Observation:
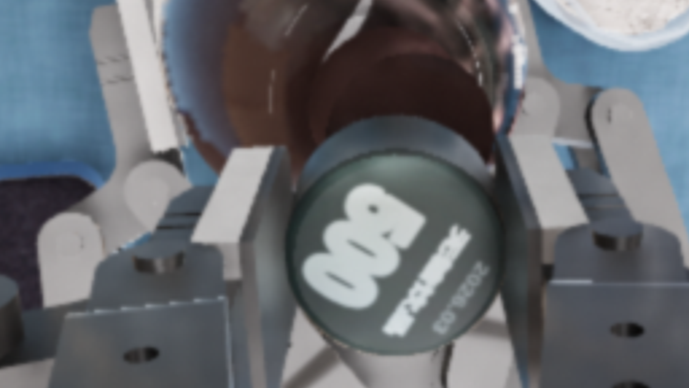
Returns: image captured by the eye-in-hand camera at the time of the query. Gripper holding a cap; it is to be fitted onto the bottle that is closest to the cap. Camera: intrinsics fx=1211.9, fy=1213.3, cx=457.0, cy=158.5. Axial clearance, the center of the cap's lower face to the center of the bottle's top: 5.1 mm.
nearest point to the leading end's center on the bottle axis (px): [420, 148]
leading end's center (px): [395, 213]
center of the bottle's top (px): [411, 137]

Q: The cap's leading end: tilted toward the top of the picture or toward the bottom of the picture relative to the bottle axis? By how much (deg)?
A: 1° up

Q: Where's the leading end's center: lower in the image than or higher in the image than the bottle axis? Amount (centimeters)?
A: 0.90 cm lower

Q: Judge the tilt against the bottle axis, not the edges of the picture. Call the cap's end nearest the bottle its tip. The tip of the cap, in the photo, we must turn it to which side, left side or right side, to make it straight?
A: left

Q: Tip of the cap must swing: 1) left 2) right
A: 1
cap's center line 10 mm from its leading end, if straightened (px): [412, 239]
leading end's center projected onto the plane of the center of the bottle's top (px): [388, 200]
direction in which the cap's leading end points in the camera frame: [-0.05, -0.32, 0.94]
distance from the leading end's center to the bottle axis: 0.96 cm
